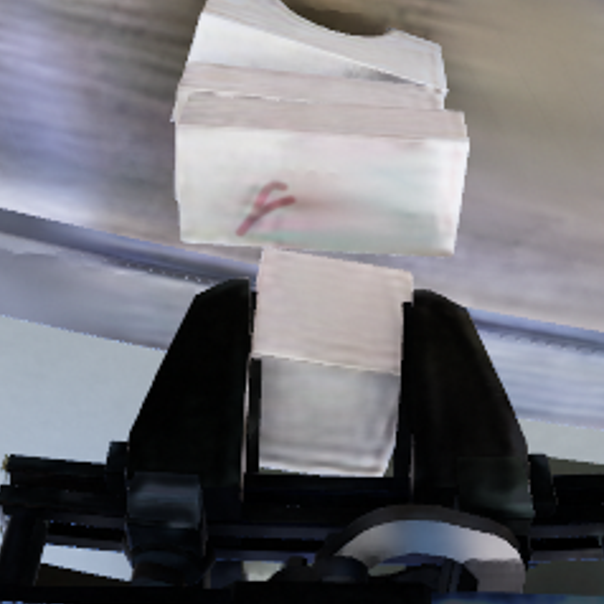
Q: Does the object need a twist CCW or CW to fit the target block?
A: It needs a 9° twist CCW.

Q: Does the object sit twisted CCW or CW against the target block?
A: It sits twisted 9° CW.

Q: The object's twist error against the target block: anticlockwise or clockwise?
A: The twist error is clockwise.

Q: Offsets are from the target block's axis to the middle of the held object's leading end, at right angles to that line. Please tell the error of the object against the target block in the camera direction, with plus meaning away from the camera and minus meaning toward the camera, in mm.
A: +13 mm

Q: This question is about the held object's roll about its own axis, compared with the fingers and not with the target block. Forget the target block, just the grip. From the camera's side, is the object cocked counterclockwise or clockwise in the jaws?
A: clockwise

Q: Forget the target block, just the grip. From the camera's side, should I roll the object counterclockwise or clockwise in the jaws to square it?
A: counterclockwise

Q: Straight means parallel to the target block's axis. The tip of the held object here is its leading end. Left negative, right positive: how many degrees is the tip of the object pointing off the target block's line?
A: -2°

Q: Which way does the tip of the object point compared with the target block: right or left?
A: Left

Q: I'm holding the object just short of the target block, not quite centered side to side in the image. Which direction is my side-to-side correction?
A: Leftward.
